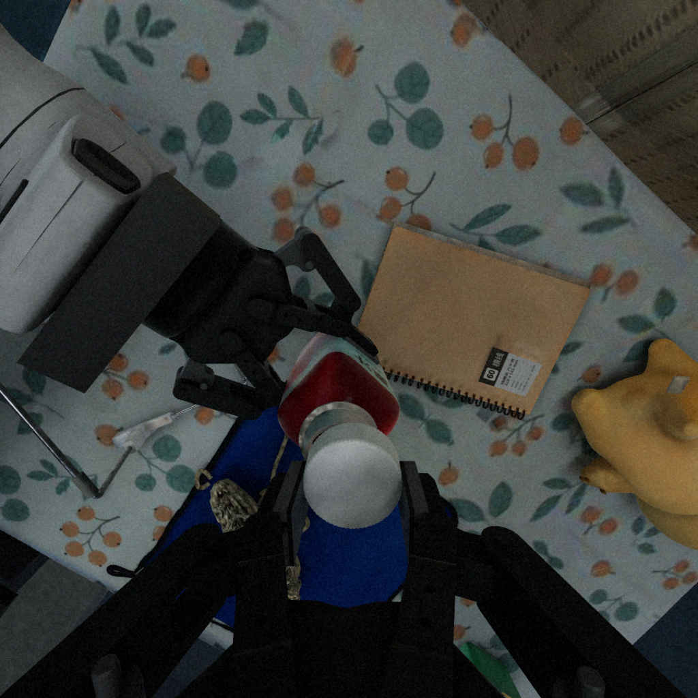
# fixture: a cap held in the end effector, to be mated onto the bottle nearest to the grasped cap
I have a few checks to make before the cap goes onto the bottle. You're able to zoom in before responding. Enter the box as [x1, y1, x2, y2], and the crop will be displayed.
[230, 360, 430, 560]
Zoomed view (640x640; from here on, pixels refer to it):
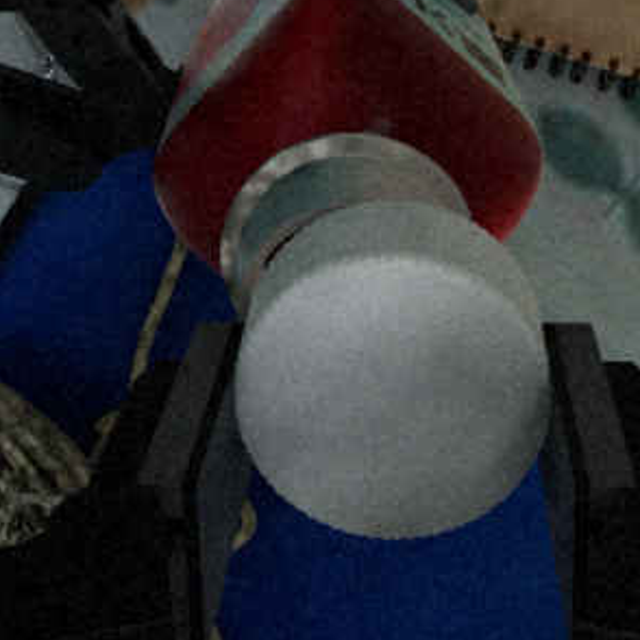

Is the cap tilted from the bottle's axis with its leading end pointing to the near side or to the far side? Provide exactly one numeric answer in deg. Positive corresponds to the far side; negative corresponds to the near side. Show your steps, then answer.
If it were straight, the cap would be seen about 31° from end-on
It's seen about 30° from end-on
Its rear end leans 31 - 30 = 1° to the near side, so its leading end points to the far side
Final answer: 1

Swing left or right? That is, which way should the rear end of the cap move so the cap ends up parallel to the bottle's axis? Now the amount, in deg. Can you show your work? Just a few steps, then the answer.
Leading end at (394, 336)
10 mm back along its center line: (392, 375)
If it were straight, that would be at (397, 377)
The difference has a component of 4.5 px left
At about 7.64 px/mm, that's 4.5 / 7.64 = 0.6 mm
Its rear end leans asin(0.6 / 10) = 3° that way, so its leading end points right
Final answer: right, 3 degrees

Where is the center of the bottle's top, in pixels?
(350, 309)

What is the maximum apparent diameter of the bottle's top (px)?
228 px

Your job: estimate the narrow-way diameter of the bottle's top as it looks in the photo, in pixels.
204 px

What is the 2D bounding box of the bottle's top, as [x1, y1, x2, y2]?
[235, 205, 462, 409]

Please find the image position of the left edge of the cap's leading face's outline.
(248, 338)

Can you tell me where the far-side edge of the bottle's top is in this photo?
(354, 410)

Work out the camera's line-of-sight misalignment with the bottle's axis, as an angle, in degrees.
30 degrees

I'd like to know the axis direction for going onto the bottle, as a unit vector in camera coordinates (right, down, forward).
[-0.03, -0.24, 0.97]

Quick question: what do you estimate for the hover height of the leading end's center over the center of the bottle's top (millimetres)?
7.7 mm

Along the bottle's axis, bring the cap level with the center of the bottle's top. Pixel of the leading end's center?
(392, 307)
